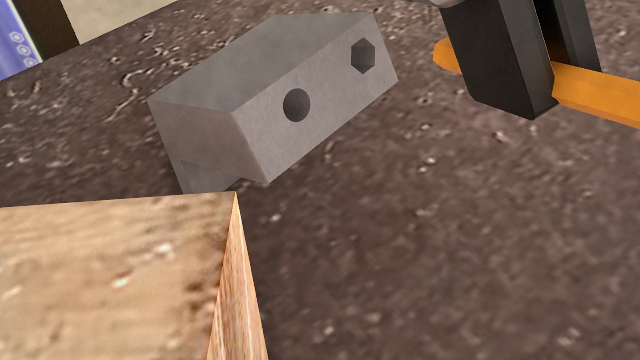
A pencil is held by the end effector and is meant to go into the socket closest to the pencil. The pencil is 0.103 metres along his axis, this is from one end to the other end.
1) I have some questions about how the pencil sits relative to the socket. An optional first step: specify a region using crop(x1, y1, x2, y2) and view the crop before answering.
crop(290, 0, 500, 210)
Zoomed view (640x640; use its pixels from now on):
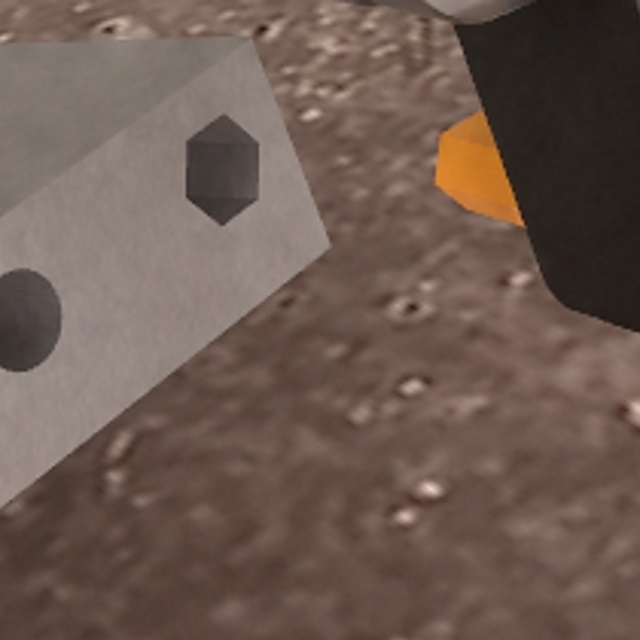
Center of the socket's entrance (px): (223, 170)
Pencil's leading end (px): (473, 160)
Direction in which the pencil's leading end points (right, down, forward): [-0.40, -0.30, 0.87]
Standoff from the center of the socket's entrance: 33 mm
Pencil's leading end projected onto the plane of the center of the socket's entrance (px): (207, 152)
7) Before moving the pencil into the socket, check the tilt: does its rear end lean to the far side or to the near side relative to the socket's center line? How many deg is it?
13.6 degrees to the near side
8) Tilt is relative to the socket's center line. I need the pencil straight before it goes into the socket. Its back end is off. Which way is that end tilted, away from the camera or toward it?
Toward the camera.
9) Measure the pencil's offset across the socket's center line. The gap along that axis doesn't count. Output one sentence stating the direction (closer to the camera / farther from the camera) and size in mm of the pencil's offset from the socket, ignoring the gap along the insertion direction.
The pencil is 2 mm closer to the camera.
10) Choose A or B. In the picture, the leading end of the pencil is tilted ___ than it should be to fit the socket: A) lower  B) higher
B
